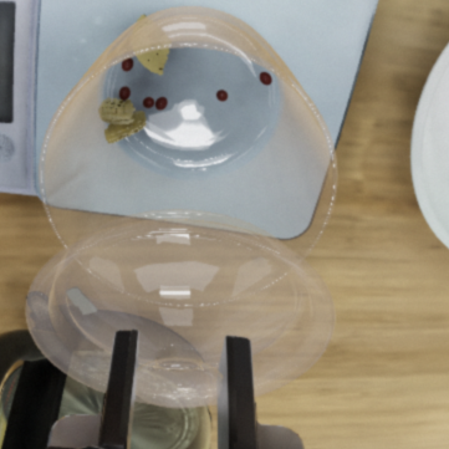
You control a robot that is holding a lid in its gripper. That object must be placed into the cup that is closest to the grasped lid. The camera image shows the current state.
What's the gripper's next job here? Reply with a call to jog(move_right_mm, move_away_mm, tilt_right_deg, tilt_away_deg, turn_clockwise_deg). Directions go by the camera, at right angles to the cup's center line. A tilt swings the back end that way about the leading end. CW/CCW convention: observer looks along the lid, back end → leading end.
jog(0.6, -33.9, 0, -13, 0)

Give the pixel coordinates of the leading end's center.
(180, 302)

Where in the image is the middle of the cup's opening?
(187, 192)

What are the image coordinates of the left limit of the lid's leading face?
(56, 297)

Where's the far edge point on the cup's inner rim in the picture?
(182, 304)

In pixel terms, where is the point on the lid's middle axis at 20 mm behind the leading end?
(178, 357)

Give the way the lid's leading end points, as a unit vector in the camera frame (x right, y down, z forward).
[0.04, -0.79, 0.61]

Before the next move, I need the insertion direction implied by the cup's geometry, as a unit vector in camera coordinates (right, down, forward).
[0.04, -0.64, 0.77]

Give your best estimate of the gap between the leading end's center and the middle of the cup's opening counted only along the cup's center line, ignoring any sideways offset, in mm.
9.5

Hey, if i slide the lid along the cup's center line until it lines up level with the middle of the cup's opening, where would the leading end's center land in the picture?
(181, 283)

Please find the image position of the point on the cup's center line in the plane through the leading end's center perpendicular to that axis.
(187, 208)

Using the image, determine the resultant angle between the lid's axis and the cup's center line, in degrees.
13
